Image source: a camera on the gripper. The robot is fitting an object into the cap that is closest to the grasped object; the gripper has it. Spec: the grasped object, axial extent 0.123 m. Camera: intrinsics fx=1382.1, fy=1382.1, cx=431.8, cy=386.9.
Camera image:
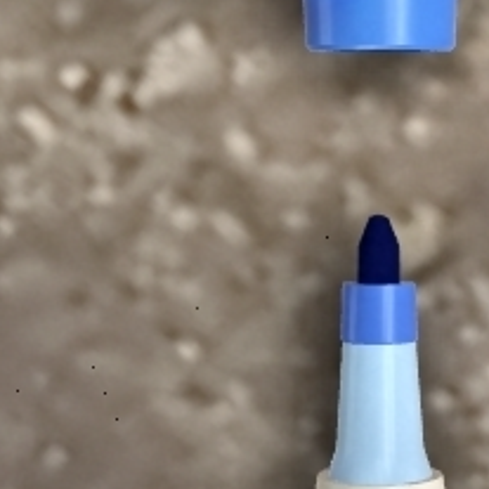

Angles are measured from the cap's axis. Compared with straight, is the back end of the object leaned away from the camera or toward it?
Toward the camera
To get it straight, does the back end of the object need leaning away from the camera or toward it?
Away from the camera
